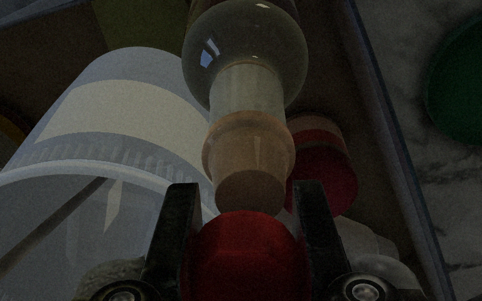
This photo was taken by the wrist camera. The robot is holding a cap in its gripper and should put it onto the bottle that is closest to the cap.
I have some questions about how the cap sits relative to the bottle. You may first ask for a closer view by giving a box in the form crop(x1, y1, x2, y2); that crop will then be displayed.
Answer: crop(170, 71, 400, 301)
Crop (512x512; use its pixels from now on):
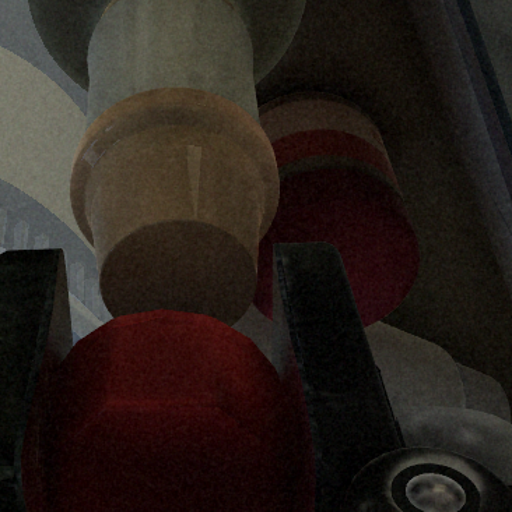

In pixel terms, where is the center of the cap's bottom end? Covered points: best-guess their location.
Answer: (166, 411)

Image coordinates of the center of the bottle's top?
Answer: (178, 284)

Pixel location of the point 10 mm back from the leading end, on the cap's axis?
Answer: (166, 476)

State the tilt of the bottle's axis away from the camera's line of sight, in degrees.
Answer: 38°

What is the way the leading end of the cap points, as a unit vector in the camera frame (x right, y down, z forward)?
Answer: [0.00, -0.41, 0.91]

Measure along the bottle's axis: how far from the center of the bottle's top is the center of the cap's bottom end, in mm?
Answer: 17 mm

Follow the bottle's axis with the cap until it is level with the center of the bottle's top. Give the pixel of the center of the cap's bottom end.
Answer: (164, 303)

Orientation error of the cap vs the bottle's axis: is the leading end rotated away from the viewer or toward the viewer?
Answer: away

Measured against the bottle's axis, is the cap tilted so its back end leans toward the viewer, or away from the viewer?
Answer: toward

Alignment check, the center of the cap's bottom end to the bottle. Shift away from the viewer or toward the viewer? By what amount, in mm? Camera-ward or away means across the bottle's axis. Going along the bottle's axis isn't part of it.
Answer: toward, 3 mm

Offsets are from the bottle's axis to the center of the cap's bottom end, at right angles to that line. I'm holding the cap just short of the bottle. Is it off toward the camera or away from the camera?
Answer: It's off away from the camera.

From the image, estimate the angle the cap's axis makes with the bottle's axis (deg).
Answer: 8°
